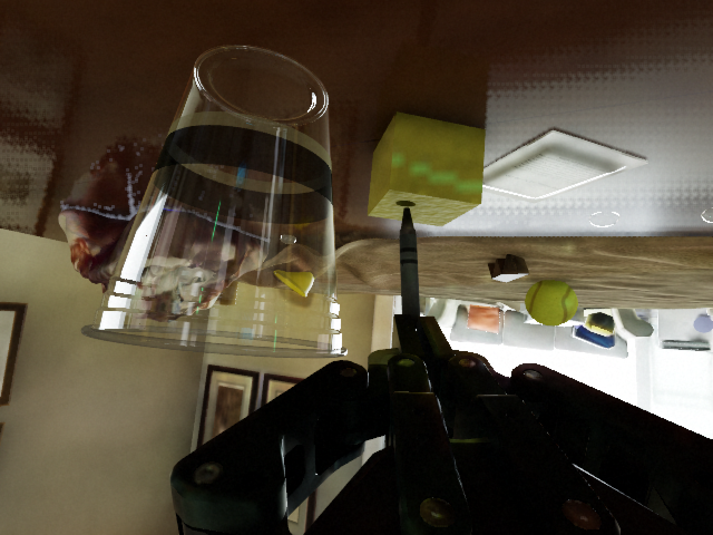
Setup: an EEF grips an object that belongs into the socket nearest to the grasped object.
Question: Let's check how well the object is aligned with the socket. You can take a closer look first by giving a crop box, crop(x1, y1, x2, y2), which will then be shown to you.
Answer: crop(350, 170, 470, 290)
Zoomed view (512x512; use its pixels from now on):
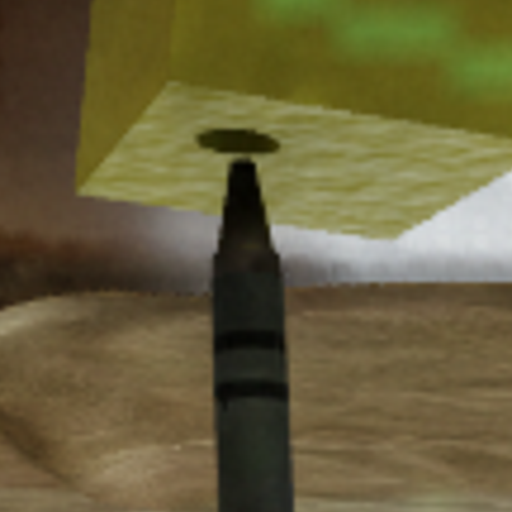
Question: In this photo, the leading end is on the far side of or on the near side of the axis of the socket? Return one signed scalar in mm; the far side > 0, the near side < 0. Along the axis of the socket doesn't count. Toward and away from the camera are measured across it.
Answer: -1.7
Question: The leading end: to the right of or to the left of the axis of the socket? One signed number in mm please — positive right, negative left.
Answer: 0.6
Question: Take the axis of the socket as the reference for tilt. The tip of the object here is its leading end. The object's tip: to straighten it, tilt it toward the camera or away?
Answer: Toward, by 8°.
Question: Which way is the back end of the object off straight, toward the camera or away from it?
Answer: Toward the camera, by 8°.
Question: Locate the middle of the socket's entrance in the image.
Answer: (237, 142)
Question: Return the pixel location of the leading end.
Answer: (242, 158)
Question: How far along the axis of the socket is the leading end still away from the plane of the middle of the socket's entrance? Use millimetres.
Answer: 2.4 mm
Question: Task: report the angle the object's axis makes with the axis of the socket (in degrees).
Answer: 10°
